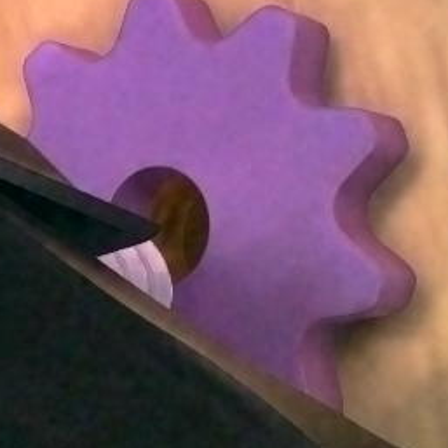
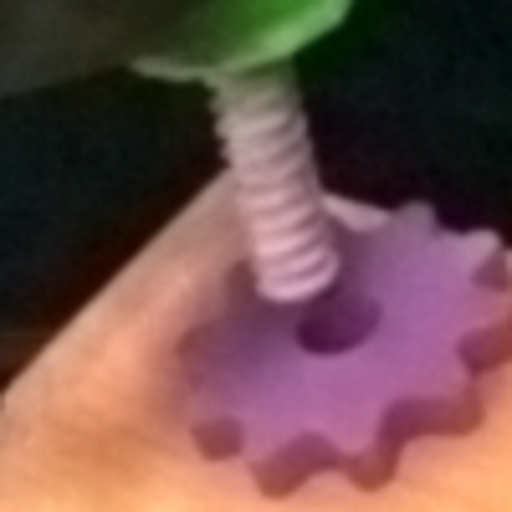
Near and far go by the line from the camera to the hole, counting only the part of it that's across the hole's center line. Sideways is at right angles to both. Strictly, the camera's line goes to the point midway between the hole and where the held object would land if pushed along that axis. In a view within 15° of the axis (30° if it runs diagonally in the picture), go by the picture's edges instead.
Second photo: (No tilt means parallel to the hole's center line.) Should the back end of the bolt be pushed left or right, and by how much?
Left, 6°

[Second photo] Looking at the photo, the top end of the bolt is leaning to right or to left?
right

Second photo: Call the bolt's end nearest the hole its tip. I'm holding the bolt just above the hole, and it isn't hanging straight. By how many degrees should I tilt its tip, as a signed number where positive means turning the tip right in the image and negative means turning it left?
6°

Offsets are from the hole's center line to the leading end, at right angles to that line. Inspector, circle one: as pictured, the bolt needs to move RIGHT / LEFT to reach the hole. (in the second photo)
Right

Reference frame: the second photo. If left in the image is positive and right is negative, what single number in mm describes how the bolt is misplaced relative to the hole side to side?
+4 mm

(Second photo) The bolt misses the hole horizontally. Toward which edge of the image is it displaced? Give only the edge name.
left

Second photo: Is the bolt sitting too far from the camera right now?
Yes

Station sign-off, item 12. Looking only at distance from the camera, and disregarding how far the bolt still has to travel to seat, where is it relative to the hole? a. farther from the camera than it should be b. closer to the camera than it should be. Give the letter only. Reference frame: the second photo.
a
